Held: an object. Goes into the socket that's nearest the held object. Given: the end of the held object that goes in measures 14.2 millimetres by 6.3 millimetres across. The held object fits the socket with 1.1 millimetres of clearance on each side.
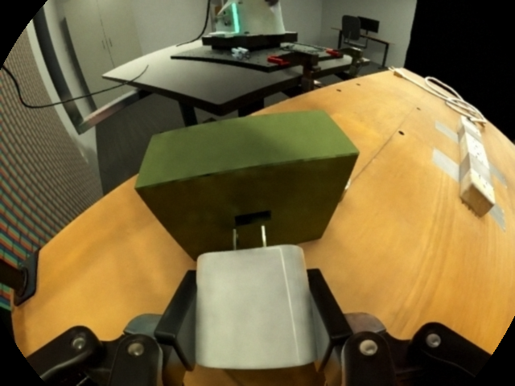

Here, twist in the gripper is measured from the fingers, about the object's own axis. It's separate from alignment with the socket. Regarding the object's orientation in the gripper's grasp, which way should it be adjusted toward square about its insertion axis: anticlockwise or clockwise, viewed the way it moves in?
Clockwise

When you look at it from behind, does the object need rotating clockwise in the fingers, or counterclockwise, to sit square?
clockwise

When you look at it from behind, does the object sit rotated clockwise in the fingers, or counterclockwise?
counterclockwise

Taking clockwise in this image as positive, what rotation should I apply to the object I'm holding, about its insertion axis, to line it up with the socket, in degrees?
+6°

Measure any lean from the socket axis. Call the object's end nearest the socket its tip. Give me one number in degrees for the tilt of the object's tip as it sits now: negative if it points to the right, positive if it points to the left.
-7°

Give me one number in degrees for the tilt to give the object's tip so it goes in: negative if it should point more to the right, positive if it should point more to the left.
+7°

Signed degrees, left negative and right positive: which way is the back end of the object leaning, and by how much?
-7°

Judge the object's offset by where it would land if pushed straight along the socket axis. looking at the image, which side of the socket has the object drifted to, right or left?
left

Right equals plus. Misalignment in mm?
-2.1 mm

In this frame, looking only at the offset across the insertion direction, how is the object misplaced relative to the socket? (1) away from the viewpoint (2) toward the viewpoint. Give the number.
1

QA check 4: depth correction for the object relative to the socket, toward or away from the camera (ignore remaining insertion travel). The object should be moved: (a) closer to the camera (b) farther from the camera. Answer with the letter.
a

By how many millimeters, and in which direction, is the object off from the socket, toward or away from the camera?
4.3 mm away from the camera
